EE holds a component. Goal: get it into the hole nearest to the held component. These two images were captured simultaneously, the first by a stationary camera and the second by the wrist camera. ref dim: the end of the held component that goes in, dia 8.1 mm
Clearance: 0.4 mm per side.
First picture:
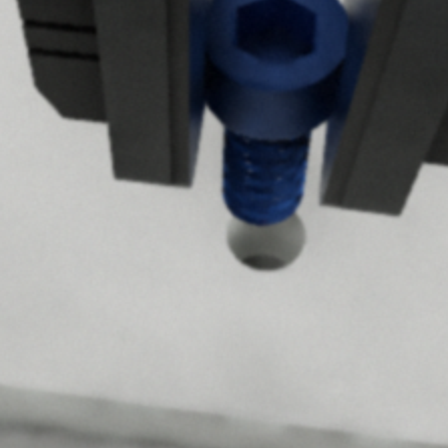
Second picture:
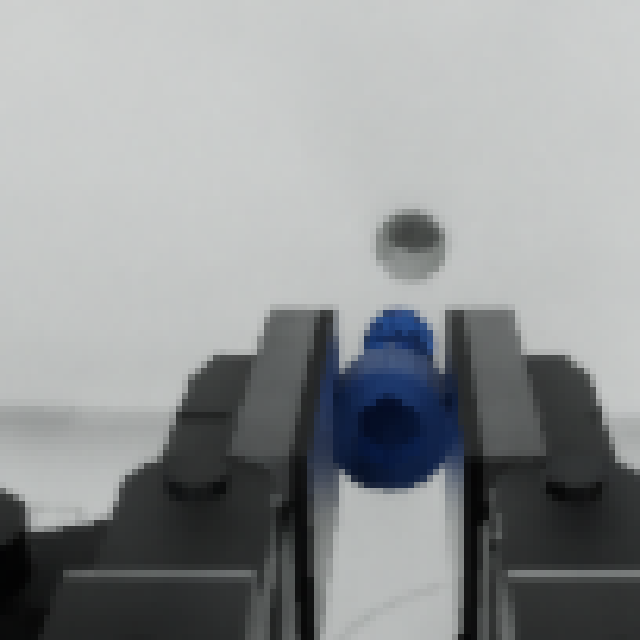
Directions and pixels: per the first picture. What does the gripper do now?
Move the component 0.7 mm to the right and 5.7 mm further from the camera. Then slide it straight in.
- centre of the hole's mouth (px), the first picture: [265, 234]
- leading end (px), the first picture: [262, 193]
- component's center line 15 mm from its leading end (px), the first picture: [268, 113]
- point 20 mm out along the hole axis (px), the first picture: [271, 147]
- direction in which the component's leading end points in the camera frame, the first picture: [0.09, 0.50, 0.86]
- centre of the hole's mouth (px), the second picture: [410, 247]
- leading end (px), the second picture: [399, 342]
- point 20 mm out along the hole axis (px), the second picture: [403, 294]
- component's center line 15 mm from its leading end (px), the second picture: [394, 387]
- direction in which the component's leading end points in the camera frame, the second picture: [0.04, -0.28, 0.96]
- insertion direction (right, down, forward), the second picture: [0.05, -0.29, 0.95]
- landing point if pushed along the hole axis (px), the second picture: [407, 291]
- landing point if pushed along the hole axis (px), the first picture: [257, 278]
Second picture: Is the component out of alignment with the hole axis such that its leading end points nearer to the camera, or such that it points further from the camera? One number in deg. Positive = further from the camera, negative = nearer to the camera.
+1
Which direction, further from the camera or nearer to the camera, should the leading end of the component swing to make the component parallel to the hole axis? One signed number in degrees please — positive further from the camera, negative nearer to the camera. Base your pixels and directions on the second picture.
-1
